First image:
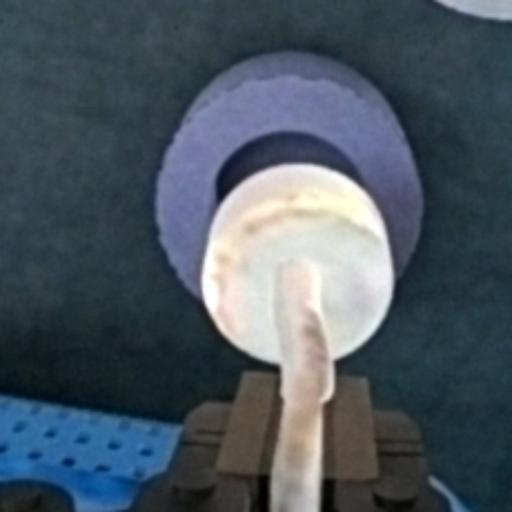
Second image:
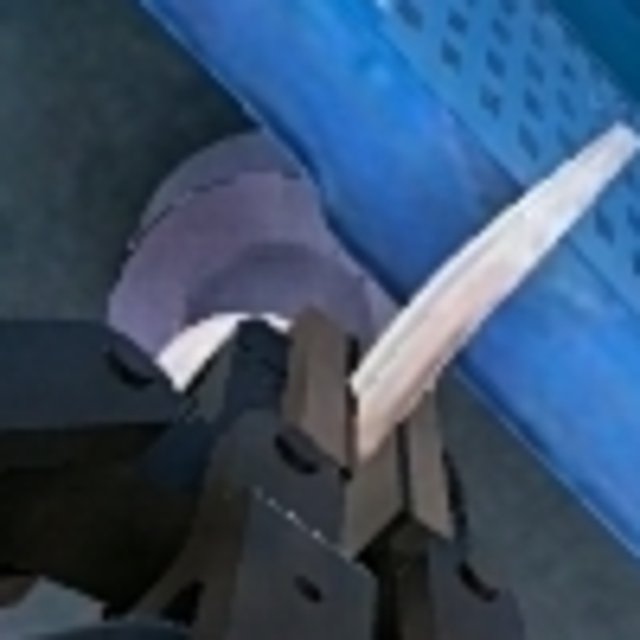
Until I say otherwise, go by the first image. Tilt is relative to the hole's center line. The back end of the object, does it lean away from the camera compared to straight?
Yes
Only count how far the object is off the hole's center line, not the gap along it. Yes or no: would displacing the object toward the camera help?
No
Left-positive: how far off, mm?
-2.1 mm
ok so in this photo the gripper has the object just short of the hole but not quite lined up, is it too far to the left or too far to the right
too far to the right
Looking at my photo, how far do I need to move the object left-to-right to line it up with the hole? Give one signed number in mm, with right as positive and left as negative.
-2.1 mm
